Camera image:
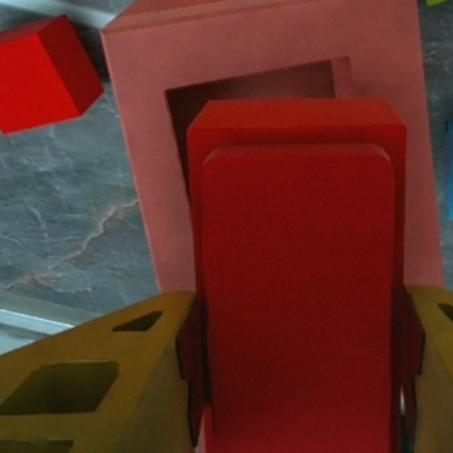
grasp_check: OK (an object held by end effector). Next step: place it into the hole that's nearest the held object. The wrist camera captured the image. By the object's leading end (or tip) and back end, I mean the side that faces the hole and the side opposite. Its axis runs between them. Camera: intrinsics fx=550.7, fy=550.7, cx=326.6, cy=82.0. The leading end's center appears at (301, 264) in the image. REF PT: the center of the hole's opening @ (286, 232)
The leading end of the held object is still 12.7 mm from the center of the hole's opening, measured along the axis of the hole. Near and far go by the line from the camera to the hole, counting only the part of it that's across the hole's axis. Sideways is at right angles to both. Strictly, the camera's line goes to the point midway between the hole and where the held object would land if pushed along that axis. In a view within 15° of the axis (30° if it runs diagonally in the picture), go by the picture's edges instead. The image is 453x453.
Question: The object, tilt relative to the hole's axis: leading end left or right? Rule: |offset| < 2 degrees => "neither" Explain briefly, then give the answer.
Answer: Leading end at (301, 264)
20 mm back along its center line: (301, 331)
If it were straight, that would be at (332, 327)
The difference has a component of 30.1 px left
At about 6.73 px/mm, that's 30.1 / 6.73 = 4.5 mm
Its back end leans asin(4.5 / 20) = 13° that way, so its leading end points right
=> Right
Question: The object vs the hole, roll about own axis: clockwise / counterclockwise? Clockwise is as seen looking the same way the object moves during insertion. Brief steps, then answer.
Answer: Across its leading end, its midline runs from (216, 266) to (385, 261)
Matched to the hole, that would run from (218, 276) to (384, 251)
So it's rolled about 7° clockwise
=> Clockwise
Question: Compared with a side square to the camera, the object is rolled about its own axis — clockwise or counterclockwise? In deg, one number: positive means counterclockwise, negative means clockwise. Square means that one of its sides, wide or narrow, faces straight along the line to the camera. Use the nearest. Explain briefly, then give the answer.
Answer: Across its leading end, its midline runs from (216, 266) to (385, 261)
Square to the camera, that would run from (216, 265) to (385, 263)
So it's rolled about 1° counterclockwise
=> +1
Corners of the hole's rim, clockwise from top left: (162, 90), (349, 55), (386, 347), (227, 401)
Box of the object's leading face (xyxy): [208, 96, 387, 414]
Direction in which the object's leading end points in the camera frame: [-0.04, -0.19, 0.98]
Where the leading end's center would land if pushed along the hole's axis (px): (286, 234)
